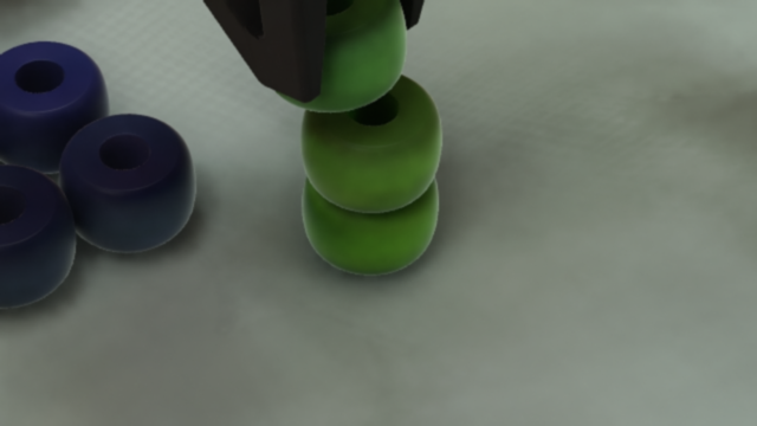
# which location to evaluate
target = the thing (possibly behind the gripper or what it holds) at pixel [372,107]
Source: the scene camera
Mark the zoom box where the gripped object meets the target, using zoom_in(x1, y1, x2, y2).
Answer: zoom_in(210, 0, 530, 320)
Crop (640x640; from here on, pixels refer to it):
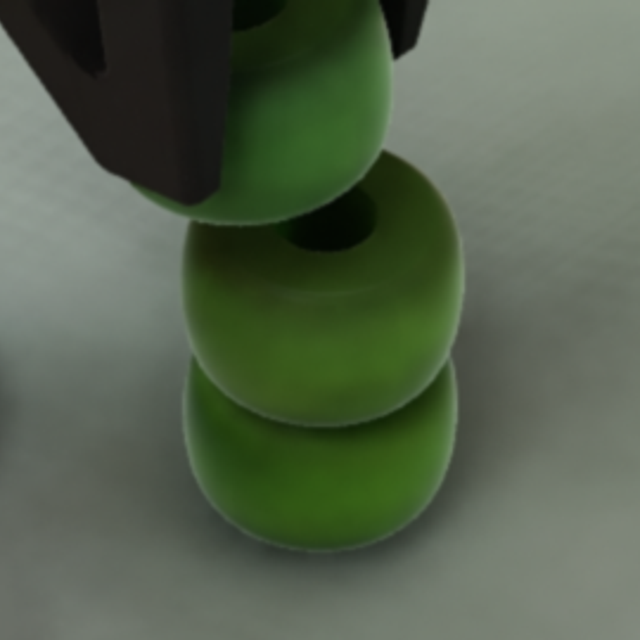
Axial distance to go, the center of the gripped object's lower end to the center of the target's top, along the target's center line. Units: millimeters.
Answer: 8.6 mm
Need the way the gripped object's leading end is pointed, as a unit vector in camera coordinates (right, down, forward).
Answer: [0.09, 0.73, 0.67]
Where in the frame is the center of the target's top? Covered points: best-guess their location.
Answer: [324, 214]
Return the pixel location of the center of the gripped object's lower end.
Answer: [253, 150]
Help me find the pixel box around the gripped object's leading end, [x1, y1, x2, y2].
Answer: [123, 70, 384, 235]
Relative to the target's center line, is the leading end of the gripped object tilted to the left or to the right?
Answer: right
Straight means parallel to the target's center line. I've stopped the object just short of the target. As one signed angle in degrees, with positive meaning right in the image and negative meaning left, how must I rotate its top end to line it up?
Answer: 7°
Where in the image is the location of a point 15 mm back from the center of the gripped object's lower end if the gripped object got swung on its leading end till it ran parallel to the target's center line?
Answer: [255, 33]
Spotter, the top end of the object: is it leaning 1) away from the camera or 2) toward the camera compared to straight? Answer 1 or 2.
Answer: 1
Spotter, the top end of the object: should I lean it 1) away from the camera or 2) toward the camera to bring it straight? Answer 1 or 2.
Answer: 2
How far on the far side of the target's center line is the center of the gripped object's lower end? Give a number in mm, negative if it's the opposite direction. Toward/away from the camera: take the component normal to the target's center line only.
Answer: -0.3
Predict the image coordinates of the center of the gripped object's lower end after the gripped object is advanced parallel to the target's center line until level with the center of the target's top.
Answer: [252, 214]
